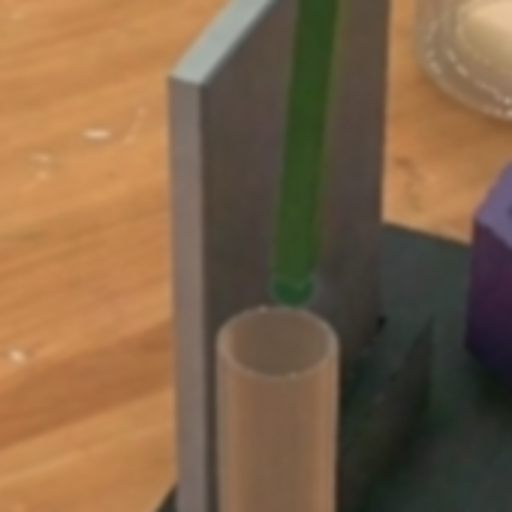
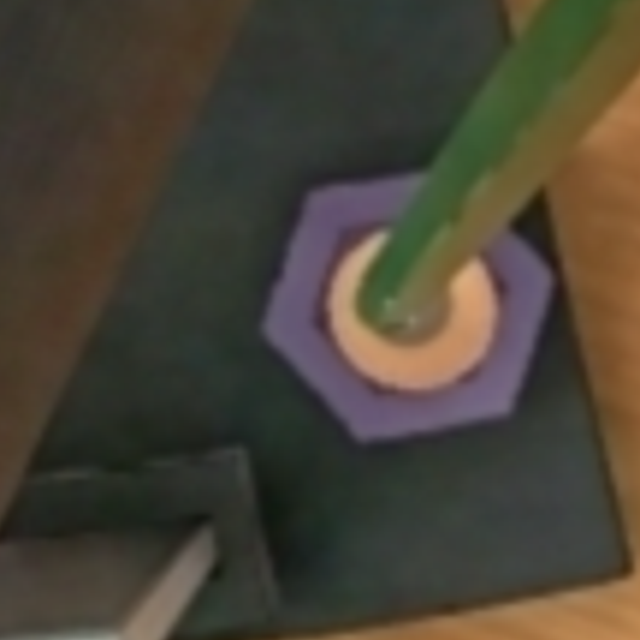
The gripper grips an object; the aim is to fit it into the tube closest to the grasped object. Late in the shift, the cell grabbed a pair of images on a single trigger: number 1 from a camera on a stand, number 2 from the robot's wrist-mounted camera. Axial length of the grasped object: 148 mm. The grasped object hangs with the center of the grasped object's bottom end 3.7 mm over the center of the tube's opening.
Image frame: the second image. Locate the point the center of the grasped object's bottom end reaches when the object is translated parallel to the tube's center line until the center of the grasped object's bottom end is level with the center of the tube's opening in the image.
[380, 307]
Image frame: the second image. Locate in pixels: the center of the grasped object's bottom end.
[380, 308]
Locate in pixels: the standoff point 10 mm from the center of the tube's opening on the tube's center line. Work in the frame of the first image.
[277, 264]
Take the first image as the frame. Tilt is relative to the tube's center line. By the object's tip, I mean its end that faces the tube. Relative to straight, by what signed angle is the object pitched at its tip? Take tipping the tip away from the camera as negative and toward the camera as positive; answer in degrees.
-11°
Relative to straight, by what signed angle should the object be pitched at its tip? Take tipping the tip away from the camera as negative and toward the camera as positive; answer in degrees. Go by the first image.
+11°
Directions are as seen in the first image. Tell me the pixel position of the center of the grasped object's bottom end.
[291, 301]
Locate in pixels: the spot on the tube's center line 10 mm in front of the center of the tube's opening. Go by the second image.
[414, 309]
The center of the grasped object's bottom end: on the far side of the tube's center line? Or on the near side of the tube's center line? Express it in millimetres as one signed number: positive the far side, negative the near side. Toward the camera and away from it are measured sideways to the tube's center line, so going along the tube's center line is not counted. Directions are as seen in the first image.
2.1
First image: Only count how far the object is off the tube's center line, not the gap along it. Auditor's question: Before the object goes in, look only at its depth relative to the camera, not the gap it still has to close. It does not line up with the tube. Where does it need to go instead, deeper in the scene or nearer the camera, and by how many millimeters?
Nearer the camera, 2.1 mm
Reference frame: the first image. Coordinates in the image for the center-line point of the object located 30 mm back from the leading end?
[313, 92]
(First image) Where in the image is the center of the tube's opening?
[277, 341]
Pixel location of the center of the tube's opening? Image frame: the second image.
[413, 308]
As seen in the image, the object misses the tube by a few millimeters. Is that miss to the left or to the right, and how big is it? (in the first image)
To the right, 1.4 mm
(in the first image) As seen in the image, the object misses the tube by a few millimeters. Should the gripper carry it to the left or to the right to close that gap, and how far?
To the left, 1.4 mm
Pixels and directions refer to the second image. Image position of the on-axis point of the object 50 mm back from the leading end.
[484, 175]
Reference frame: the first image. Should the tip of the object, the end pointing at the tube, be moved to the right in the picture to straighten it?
Yes
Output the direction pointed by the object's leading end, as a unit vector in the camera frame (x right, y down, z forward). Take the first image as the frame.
[-0.17, 0.57, 0.81]
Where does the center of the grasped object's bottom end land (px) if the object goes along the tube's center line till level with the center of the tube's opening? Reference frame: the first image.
[290, 329]
